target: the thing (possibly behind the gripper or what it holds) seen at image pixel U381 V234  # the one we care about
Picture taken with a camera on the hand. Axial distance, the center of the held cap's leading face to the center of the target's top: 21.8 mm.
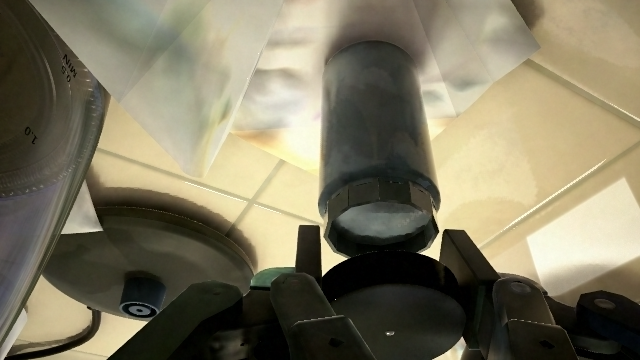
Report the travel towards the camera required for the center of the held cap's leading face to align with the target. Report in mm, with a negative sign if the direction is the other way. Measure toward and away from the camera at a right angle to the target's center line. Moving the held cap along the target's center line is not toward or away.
+2
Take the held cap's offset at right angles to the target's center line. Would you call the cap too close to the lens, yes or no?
No
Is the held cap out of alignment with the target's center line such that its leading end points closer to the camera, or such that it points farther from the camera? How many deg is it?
8 degrees farther
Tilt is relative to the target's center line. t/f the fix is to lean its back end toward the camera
false
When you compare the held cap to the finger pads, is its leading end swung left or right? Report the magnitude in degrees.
0 degrees
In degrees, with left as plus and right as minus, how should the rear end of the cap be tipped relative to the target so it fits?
+2°
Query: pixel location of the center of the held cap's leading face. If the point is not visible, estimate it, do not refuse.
(385, 296)
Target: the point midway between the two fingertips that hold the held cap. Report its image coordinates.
(378, 253)
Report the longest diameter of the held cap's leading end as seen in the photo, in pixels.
145
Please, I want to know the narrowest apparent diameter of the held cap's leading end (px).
85
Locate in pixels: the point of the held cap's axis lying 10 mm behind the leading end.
(389, 325)
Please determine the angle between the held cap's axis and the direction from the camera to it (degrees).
55
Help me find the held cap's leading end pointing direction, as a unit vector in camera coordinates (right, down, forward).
[0.00, -0.66, 0.75]
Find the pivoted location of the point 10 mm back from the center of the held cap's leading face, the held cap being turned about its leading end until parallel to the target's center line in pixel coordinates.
(388, 327)
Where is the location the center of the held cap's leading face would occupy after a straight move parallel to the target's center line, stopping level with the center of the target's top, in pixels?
(381, 237)
